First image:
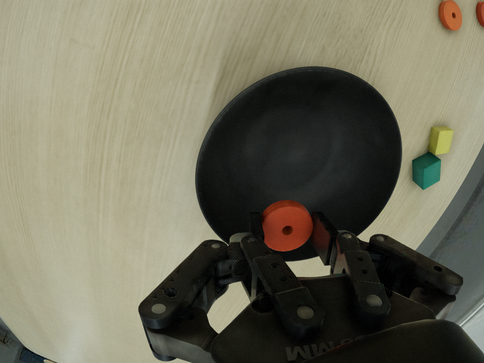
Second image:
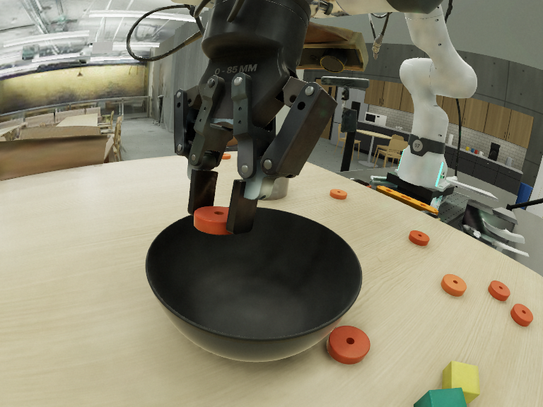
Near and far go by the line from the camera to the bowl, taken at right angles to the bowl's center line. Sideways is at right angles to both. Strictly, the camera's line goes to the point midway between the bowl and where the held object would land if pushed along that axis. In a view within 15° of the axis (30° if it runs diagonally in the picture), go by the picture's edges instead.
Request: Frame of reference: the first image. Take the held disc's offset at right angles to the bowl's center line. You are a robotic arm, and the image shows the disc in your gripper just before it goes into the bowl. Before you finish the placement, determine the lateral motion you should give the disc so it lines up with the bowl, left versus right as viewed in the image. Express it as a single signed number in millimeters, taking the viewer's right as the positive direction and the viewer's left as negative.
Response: +29 mm
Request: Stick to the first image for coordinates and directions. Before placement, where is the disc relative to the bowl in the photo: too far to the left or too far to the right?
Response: It's too far to the left.
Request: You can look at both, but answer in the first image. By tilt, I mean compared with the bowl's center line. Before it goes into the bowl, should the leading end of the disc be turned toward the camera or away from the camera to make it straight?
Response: toward
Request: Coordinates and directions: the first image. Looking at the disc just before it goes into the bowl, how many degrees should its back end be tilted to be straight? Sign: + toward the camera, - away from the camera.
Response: -8°
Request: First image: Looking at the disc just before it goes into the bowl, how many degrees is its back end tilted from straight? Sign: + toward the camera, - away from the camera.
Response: +8°
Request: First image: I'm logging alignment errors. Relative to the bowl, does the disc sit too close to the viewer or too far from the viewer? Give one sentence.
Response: It sits too far from the viewer.
